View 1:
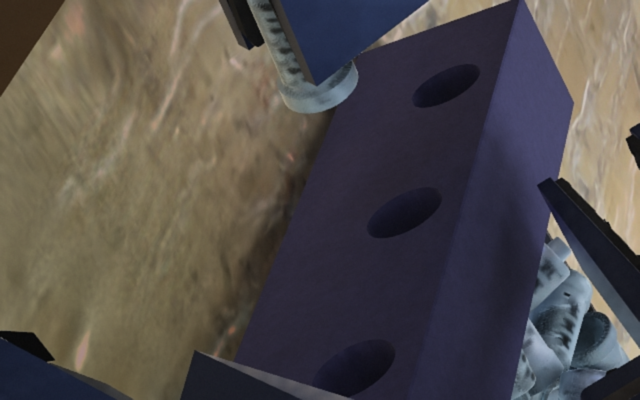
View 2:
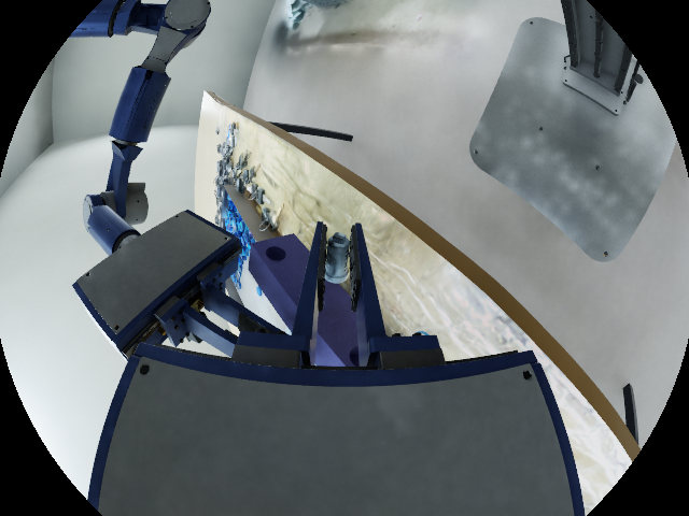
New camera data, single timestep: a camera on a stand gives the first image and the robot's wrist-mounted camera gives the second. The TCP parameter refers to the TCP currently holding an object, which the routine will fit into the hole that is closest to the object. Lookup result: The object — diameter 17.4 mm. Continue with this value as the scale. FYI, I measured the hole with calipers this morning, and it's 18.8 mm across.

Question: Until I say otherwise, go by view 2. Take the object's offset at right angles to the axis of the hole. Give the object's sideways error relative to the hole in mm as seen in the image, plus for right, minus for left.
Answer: +7.4 mm
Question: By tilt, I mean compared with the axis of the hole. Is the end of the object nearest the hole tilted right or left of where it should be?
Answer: right
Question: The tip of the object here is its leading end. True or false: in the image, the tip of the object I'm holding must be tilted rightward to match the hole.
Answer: False
